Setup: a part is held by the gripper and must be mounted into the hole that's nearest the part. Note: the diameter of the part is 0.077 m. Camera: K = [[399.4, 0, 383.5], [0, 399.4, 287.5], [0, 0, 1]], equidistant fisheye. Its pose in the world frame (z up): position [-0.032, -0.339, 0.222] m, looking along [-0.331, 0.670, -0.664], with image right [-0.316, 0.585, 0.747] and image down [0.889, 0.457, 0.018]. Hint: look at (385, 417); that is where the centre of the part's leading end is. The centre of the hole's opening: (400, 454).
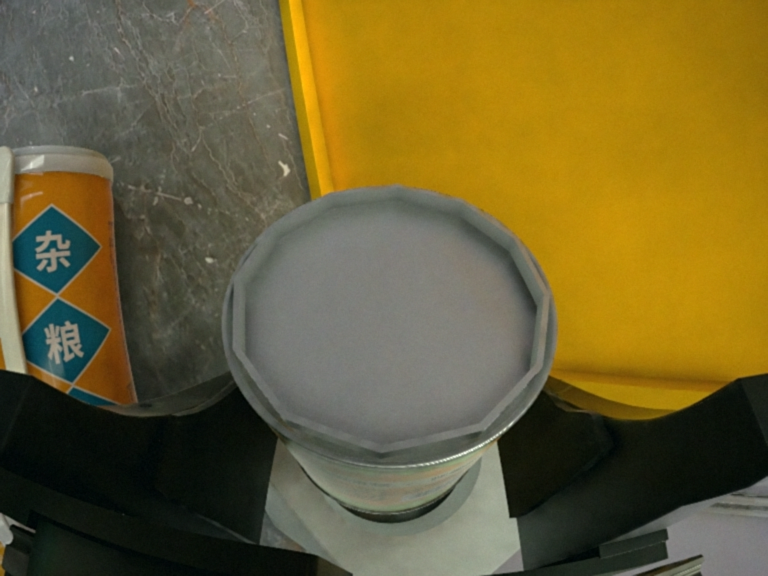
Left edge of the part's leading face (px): (289, 418)
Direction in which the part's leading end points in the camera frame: [-0.01, 0.61, 0.79]
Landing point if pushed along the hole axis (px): (379, 417)
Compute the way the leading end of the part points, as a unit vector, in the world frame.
[0.28, 0.80, -0.53]
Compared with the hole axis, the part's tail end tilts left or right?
Left
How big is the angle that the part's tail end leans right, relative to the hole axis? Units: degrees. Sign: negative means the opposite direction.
-6
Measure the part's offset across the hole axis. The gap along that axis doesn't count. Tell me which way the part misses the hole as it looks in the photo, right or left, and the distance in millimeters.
Left, 9 millimeters
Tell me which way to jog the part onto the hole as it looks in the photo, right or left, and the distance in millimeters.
Right, 9 millimeters
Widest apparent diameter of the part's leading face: 192 px
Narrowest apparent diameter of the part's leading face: 178 px
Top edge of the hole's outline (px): (399, 370)
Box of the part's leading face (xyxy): [289, 334, 480, 514]
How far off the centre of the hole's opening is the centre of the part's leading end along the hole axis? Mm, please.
Can't tell exactly from nearly end-on: probably 17 to 36 mm. A look from the side would settle it.
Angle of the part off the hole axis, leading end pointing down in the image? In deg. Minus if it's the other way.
19
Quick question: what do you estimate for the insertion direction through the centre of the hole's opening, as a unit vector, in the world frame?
[0.00, 0.70, -0.71]
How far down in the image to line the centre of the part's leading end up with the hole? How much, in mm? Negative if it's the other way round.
17
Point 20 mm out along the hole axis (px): (408, 459)
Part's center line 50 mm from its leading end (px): (388, 361)
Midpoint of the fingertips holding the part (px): (387, 347)
